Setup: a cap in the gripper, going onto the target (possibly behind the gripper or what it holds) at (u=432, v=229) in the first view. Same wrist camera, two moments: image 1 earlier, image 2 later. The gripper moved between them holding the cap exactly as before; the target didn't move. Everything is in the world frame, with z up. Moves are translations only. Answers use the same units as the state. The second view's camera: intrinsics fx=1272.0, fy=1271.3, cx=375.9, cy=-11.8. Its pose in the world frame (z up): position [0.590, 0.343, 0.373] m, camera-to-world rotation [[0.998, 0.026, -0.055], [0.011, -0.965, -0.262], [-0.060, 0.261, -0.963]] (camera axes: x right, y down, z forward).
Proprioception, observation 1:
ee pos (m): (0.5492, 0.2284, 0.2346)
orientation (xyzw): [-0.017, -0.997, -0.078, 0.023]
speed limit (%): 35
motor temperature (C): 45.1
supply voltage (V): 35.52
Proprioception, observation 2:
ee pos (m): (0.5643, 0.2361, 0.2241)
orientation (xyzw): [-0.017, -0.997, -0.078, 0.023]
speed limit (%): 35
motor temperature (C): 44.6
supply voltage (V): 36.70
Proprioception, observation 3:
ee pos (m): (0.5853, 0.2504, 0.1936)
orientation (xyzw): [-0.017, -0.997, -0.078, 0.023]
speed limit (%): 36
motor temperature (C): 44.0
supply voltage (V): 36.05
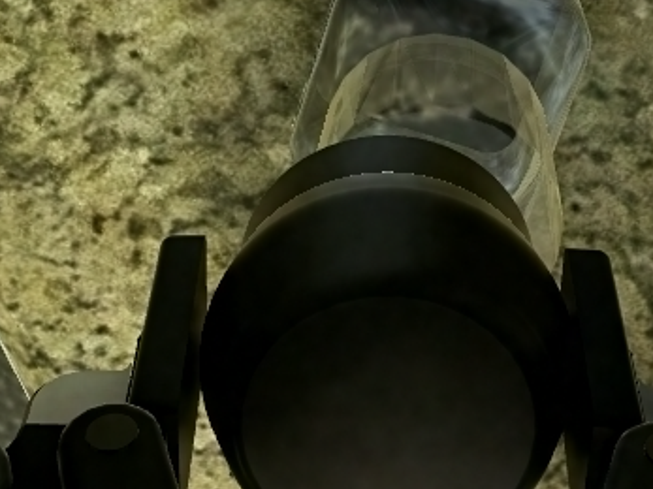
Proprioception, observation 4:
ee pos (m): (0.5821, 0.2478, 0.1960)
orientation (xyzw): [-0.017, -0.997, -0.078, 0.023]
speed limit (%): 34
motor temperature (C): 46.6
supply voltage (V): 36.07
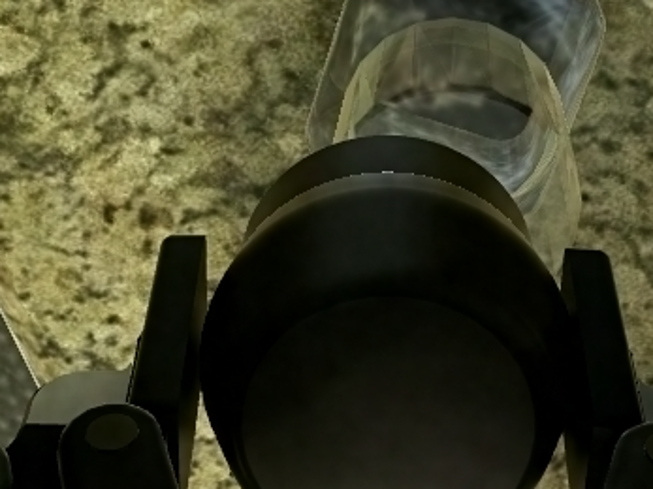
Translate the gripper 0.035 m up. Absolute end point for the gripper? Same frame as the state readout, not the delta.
(0.5821, 0.2478, 0.2310)
